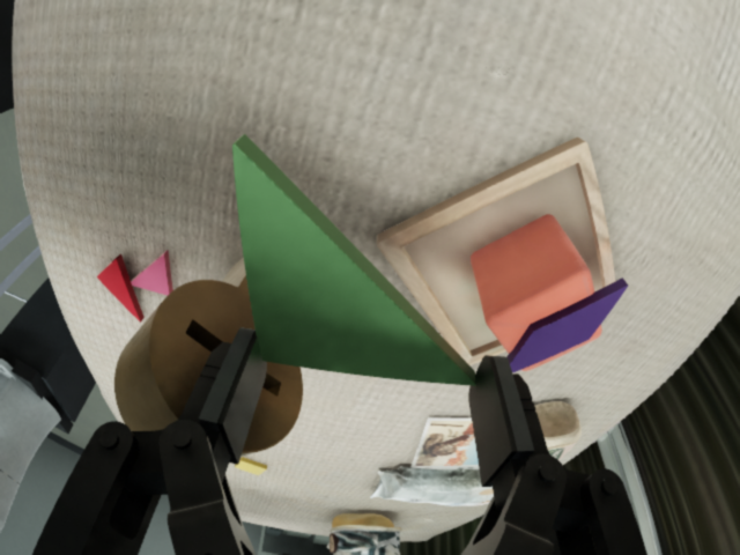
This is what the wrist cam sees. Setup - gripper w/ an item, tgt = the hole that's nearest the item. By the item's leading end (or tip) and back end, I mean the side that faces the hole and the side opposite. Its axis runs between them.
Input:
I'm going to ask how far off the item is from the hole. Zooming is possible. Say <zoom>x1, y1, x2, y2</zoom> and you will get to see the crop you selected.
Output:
<zoom>90, 90, 440, 440</zoom>
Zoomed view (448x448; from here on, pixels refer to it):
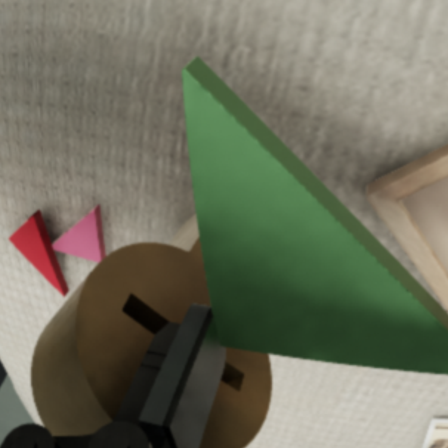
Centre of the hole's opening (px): [186, 345]
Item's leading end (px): [221, 336]
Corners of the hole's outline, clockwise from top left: [131, 292], [244, 373], [239, 392], [121, 310]
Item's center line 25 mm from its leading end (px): [289, 303]
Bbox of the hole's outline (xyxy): [121, 292, 244, 392]
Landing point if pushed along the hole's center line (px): [186, 358]
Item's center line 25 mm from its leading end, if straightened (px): [288, 296]

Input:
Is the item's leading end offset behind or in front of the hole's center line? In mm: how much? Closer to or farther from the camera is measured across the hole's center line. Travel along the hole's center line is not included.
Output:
2.6 mm in front

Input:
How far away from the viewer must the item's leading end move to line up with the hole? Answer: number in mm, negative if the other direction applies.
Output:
2.6

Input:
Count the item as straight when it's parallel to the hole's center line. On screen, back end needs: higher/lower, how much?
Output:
Higher, 3°

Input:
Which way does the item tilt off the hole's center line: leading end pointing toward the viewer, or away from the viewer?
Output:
Away

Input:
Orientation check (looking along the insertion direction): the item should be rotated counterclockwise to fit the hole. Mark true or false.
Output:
False
